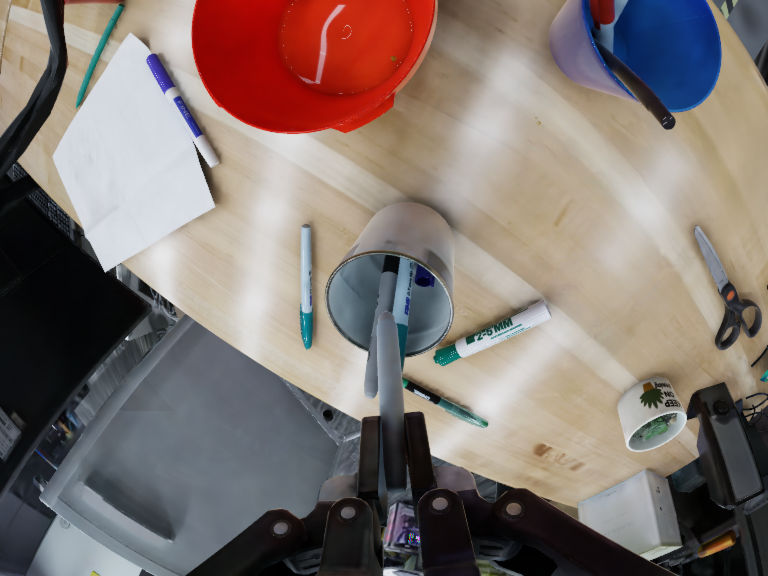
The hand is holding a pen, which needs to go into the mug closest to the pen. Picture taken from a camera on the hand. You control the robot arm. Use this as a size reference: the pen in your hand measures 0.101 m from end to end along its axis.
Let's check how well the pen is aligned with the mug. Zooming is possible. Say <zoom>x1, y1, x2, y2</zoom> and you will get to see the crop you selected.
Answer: <zoom>250, 210, 460, 420</zoom>
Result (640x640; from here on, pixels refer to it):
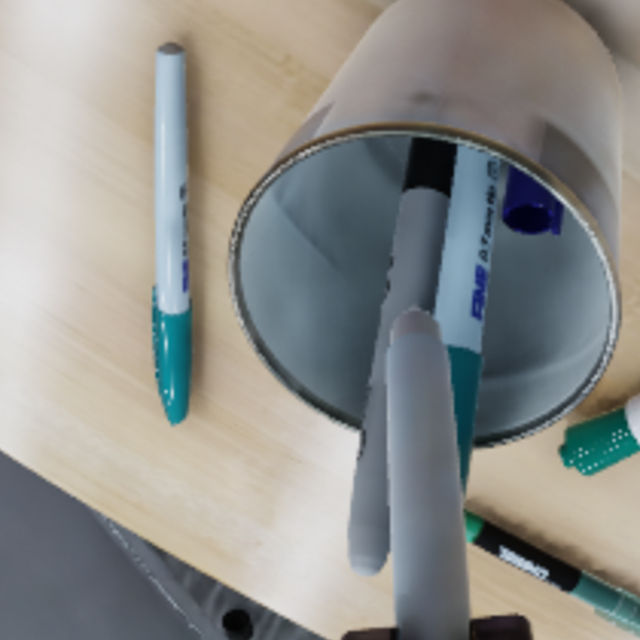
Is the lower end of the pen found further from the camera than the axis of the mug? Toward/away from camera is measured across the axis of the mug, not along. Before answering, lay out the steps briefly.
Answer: Leading end at (414, 305), mug at (417, 308)
Gap along the axis ≈ 5.7 mm
Pushed straight in, it lands at (420, 287)
Its miss has a component of 21.5 px nearer to the camera
Scale that way ≈ 4.32 px/mm
Offset = 21.5 / 4.32 = 5.0 mm
=> no
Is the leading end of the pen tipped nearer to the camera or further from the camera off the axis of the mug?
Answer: further
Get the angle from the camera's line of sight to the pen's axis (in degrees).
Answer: 36°
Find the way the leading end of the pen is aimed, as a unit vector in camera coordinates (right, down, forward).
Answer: [-0.03, -0.52, 0.85]
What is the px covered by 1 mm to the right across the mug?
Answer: 5.4
